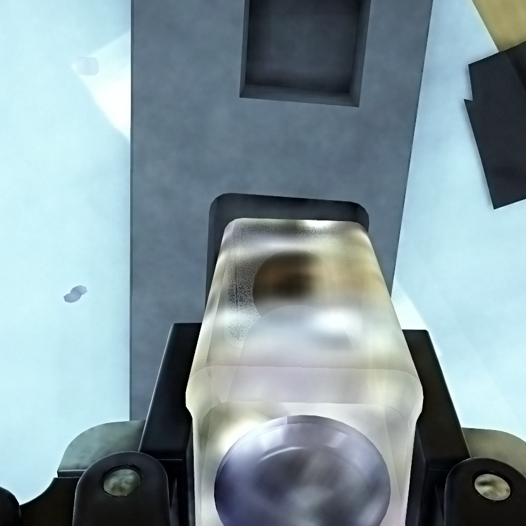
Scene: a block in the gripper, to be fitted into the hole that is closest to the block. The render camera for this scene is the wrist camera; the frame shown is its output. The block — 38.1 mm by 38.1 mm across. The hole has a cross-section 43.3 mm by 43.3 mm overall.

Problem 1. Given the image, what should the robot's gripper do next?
Turn the block 2° clockwise, as seen from its tail end. Shift the block 2.4 mm left and 1.8 mm towards the camera. Then guide it straight in.
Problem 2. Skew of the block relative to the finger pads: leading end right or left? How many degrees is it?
Left, 1°
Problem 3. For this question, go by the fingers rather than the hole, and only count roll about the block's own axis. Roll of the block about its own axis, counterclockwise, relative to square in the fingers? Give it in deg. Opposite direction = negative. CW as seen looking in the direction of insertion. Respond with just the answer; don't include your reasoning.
-1
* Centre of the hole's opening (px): [285, 271]
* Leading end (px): [294, 284]
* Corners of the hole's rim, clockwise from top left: [209, 191], [371, 203], [353, 345], [203, 336]
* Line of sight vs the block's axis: 25°
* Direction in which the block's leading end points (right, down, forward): [-0.02, -0.32, 0.95]
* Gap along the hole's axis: 4.8 mm
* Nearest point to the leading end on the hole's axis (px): [285, 278]
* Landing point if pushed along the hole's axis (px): [293, 277]
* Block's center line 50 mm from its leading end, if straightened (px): [298, 390]
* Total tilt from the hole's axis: 0°
